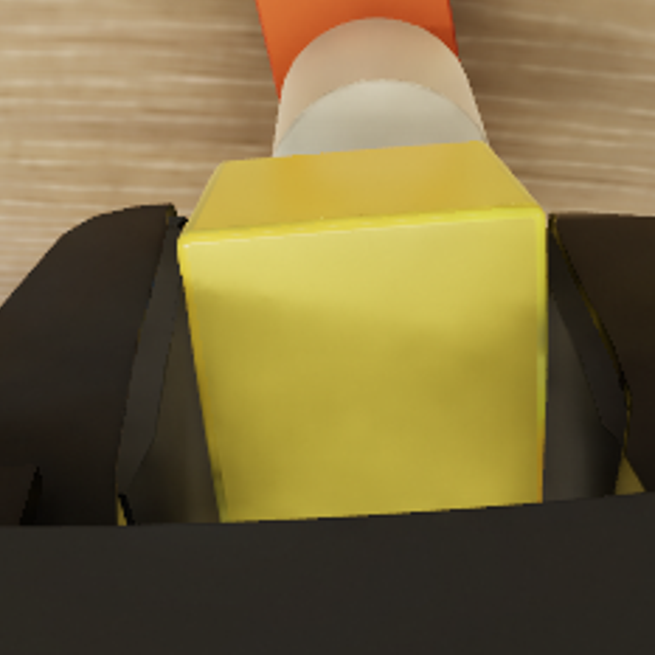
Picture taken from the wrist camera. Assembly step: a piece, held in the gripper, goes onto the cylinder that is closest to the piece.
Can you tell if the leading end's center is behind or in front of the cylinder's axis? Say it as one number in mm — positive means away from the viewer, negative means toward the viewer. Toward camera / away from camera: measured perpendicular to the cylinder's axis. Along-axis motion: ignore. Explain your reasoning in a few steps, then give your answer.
Leading end at (362, 279), cylinder at (382, 189)
Gap along the axis ≈ 21.6 mm
Pushed straight on, it lands at (359, 194)
Its miss has a component of 3.7 px away from the viewer
Scale that way ≈ 6.96 px/mm
Offset = 3.7 / 6.96 = 0.5 mm
Final answer: 0.5
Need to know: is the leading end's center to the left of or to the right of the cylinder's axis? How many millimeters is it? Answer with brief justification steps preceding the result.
Leading end at (362, 279), cylinder at (382, 189)
Gap along the axis ≈ 21.6 mm
Pushed straight on, it lands at (359, 194)
Its miss has a component of 23.5 px to the left
Scale that way ≈ 7.73 px/mm
Offset = 23.5 / 7.73 = 3.0 mm
Final answer: 3.0 mm left
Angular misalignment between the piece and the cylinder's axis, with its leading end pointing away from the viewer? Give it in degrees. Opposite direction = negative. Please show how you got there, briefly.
If it were straight, the piece would be seen about 31° from end-on
It's seen about 18° from end-on
Its rear end leans 31 - 18 = 13° toward the viewer, so its leading end points away from the viewer
Final answer: 13
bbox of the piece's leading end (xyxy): [213, 138, 497, 409]
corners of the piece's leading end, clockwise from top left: (213, 161), (489, 138), (497, 388), (245, 409)
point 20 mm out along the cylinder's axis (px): (388, 266)
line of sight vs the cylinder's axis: 25°
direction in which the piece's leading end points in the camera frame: [-0.03, -0.33, 0.94]
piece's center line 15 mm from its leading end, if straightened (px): (364, 358)
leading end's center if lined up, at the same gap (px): (389, 273)
